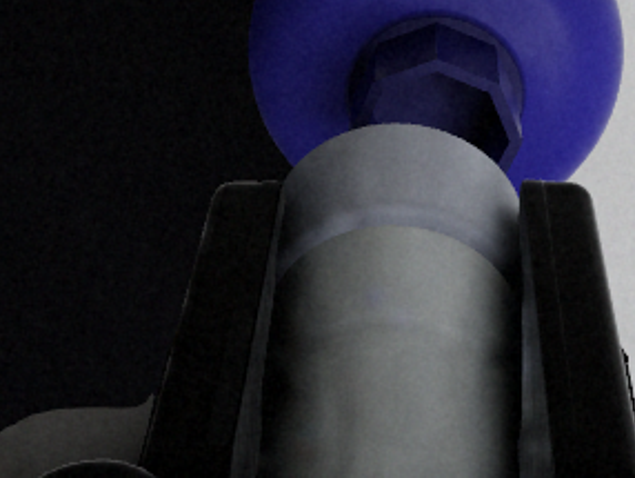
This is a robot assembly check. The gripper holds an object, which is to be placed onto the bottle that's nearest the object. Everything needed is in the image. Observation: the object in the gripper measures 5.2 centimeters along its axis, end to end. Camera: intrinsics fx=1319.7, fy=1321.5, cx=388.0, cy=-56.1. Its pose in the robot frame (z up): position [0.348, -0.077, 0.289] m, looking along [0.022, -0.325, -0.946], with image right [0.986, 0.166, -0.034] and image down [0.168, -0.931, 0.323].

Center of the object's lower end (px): (397, 229)
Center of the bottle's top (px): (434, 138)
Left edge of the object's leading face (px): (271, 225)
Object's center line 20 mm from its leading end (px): (392, 369)
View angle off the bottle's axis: 27 degrees
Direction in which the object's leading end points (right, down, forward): [0.03, -0.40, 0.92]
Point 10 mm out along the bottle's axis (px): (434, 181)
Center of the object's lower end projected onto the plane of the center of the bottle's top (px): (402, 133)

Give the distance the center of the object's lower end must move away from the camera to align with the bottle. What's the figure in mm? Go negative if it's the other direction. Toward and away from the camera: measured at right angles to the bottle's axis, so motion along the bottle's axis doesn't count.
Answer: +0.5

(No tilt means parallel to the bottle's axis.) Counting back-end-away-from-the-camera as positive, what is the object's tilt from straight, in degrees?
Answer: 5 degrees

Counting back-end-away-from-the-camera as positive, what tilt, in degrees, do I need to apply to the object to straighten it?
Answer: -5 degrees

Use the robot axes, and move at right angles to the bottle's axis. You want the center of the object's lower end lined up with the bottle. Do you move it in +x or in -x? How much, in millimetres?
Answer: 3.7 mm +x

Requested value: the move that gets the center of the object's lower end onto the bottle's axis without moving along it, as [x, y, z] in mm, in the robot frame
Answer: [3.7, 0.1, 0.0]

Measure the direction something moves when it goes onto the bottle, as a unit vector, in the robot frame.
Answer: [0.00, 0.00, -1.00]

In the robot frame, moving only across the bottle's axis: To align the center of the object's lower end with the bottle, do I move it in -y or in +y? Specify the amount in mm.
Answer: 0.1 mm +y
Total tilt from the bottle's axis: 5 degrees
